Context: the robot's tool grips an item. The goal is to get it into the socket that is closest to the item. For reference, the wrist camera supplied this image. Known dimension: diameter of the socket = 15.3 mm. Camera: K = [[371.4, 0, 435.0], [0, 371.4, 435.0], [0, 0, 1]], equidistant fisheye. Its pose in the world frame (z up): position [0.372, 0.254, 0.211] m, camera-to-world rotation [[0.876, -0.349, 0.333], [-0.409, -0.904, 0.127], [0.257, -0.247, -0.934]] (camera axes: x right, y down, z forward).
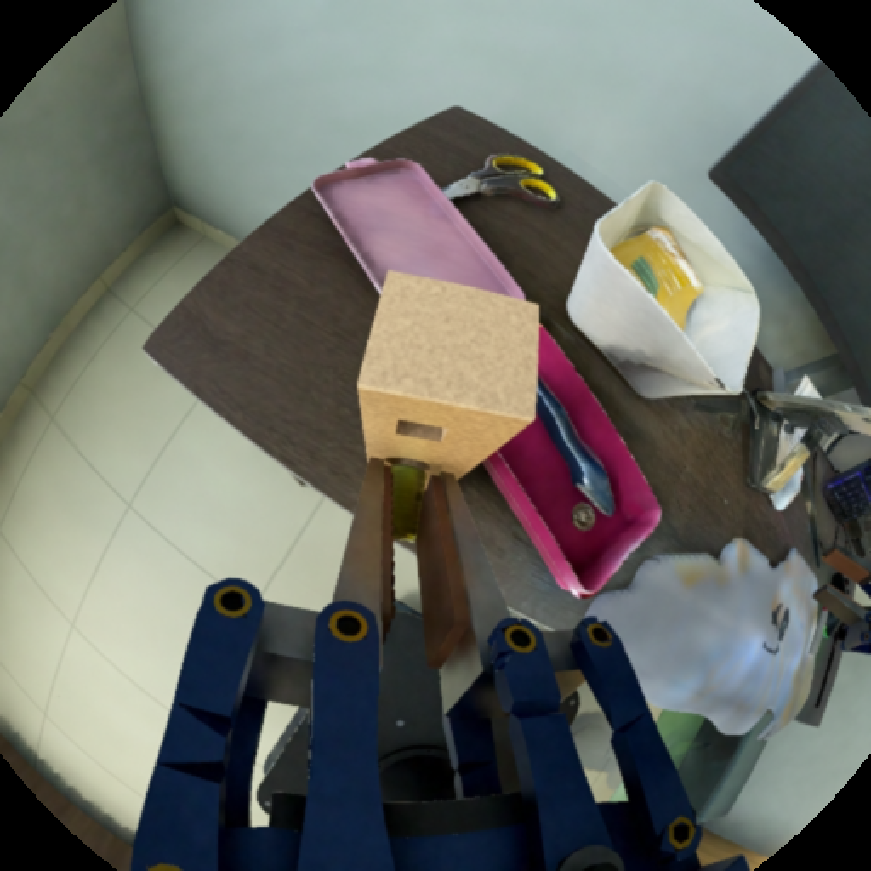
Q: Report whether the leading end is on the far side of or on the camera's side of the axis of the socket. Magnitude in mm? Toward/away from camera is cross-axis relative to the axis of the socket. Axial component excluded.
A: Unclear from this view: somewhere between 7 mm to the camera's side and 5 mm to the far side. A closer look or another angle would help.
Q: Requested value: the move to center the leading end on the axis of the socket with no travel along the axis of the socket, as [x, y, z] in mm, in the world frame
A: [-0.3, 0.2, 1.9]
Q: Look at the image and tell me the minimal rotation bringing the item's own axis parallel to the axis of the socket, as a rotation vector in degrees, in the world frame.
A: [1, 0, 0]
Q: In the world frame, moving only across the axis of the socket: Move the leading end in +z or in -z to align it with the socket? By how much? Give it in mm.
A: 2 mm +z
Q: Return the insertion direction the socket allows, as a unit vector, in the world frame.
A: [0.55, 0.83, 0.00]
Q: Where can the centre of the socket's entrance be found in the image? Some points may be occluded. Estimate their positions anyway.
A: [408, 463]
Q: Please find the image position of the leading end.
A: [407, 469]
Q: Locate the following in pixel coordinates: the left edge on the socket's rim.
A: [384, 459]
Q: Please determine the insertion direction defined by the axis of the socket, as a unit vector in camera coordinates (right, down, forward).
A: [0.15, -0.95, 0.29]
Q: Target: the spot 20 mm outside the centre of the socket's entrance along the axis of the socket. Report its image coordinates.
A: [397, 526]
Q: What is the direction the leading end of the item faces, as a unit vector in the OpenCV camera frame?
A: [0.14, -0.94, 0.30]
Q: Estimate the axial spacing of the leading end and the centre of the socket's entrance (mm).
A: 1
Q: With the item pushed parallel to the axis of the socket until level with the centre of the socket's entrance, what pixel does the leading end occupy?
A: [408, 465]
